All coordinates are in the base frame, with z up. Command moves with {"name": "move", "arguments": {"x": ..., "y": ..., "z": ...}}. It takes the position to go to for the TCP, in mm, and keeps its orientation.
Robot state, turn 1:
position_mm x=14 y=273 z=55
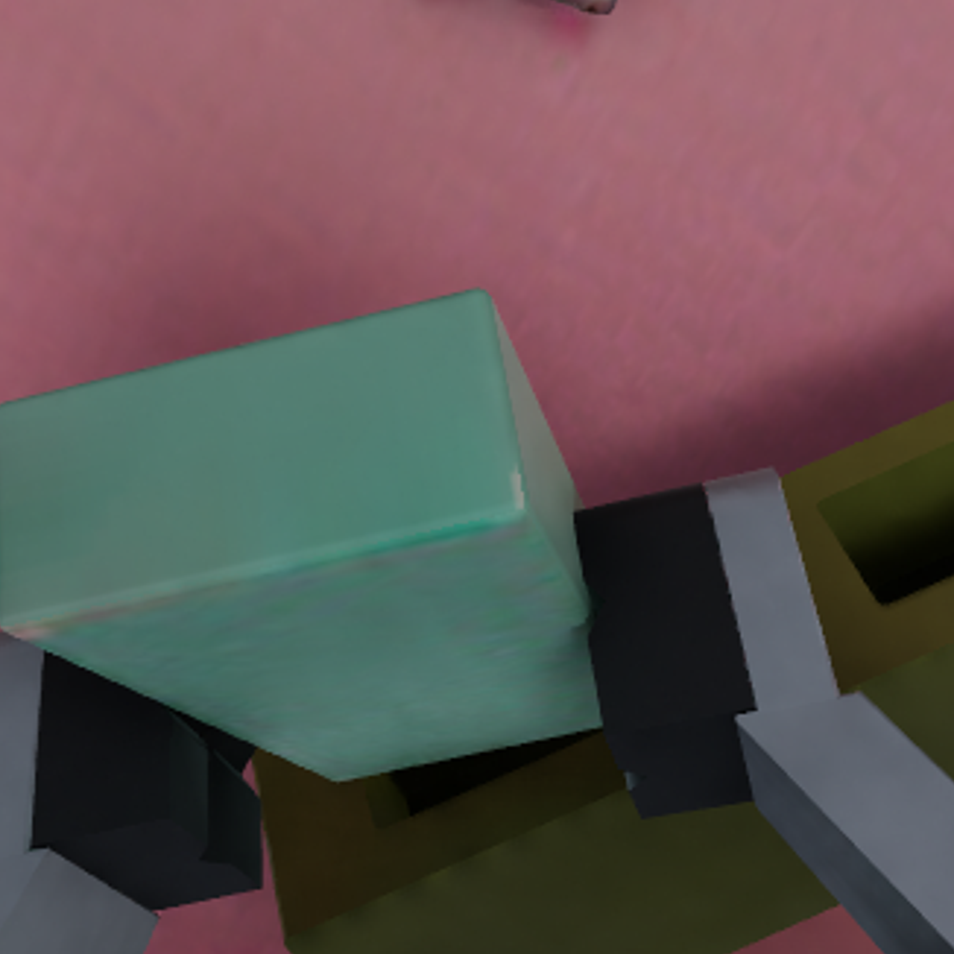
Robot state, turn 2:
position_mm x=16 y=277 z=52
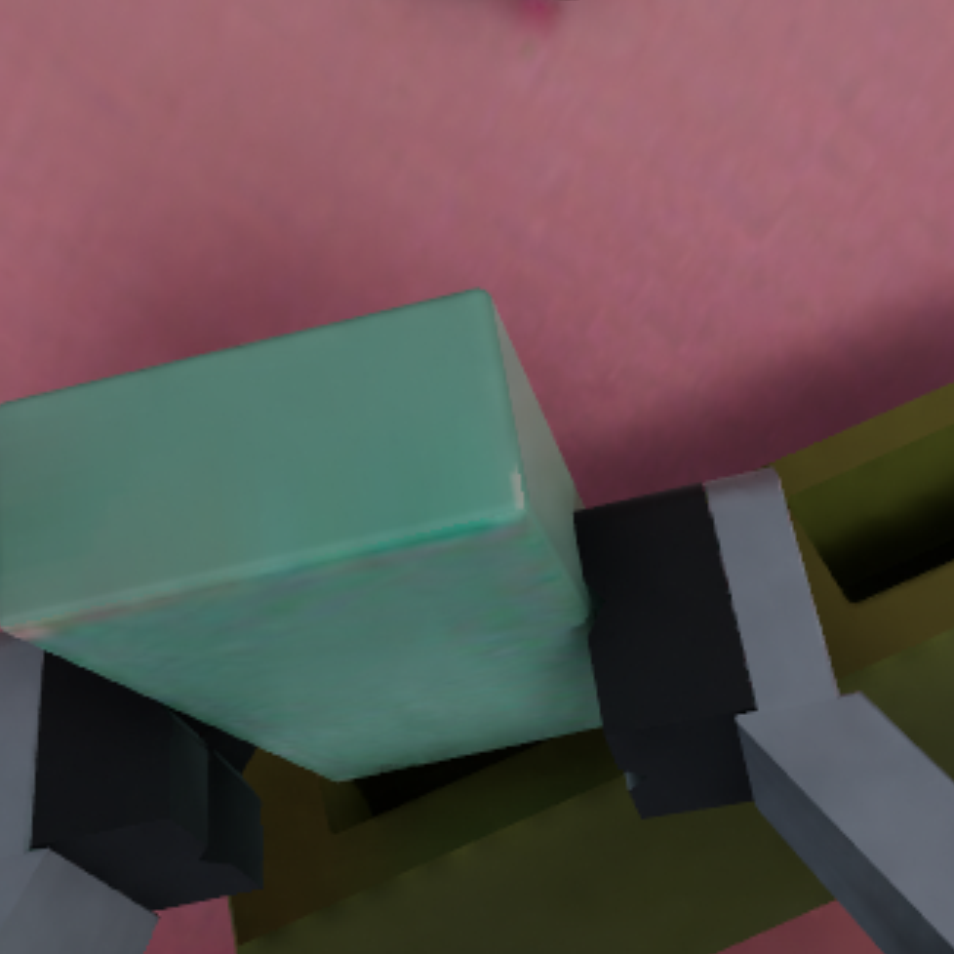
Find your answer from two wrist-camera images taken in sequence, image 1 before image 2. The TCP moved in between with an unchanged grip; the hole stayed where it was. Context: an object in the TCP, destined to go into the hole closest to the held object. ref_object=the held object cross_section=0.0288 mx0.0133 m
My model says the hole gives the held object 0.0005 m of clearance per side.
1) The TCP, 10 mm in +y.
{"name": "move", "arguments": {"x": 16, "y": 287, "z": 52}}
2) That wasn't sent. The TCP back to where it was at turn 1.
{"name": "move", "arguments": {"x": 14, "y": 273, "z": 55}}
